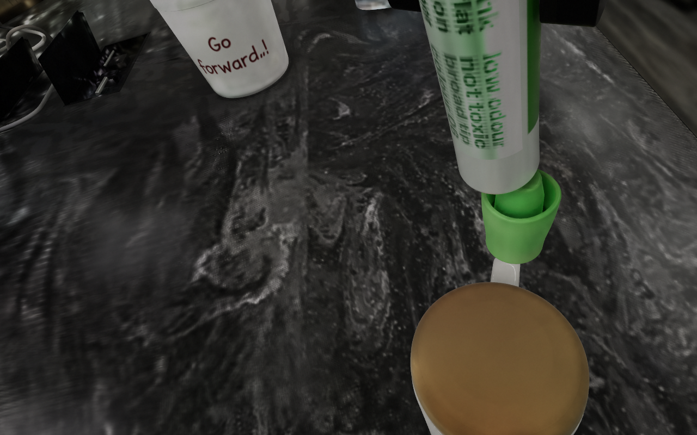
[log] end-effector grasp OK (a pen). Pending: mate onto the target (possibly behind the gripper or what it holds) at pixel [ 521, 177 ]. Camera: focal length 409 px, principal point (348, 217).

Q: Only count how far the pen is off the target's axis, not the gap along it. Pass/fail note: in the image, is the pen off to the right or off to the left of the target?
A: Off to the left

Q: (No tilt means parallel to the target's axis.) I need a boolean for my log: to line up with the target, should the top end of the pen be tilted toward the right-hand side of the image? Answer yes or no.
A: yes

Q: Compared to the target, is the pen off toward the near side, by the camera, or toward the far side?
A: Toward the far side, 1.4 mm.

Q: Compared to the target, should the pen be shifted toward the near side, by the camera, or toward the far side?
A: Toward the near side, 1.4 mm.

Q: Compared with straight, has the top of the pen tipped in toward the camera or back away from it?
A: It has tipped 12 degrees in toward the camera.
